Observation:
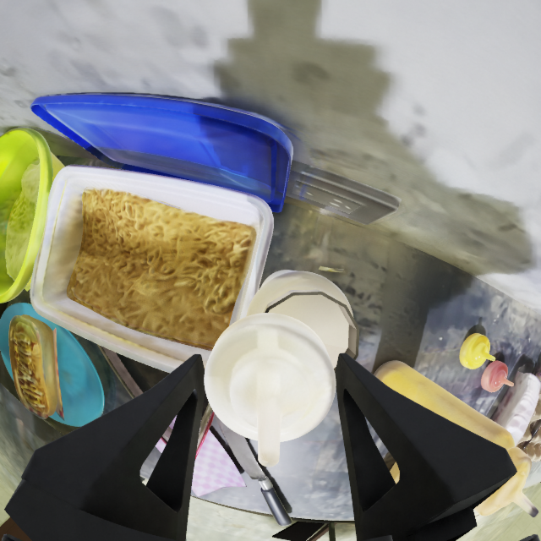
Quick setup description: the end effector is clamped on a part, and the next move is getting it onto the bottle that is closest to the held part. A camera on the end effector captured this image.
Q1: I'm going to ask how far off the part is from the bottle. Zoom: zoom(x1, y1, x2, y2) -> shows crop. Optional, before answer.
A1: zoom(130, 231, 440, 541)
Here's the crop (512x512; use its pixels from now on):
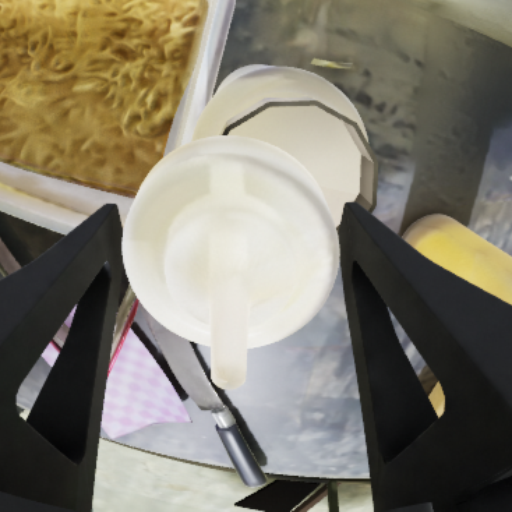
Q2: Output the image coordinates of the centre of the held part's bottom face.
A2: (231, 234)
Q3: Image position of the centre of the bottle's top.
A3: (292, 189)
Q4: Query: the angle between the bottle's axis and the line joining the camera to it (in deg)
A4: 18°
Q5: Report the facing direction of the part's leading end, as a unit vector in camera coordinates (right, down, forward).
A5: [0.01, -0.10, 0.99]
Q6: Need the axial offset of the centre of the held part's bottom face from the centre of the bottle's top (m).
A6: 0.005 m
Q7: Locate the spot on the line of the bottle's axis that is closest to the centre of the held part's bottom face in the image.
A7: (295, 193)
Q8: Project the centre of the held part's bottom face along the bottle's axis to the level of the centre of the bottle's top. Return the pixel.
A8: (231, 228)
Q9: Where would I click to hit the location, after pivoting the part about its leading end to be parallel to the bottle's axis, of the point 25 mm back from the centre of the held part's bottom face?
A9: (230, 277)
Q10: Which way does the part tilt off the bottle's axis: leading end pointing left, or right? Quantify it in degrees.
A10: right, 1°
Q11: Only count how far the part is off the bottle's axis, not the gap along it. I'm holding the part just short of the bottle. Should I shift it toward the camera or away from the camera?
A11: I should shift it toward the camera.
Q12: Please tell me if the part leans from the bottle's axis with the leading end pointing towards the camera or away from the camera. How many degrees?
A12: towards, 5°
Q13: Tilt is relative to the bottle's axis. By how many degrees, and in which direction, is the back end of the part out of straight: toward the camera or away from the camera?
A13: 5°, away from the camera
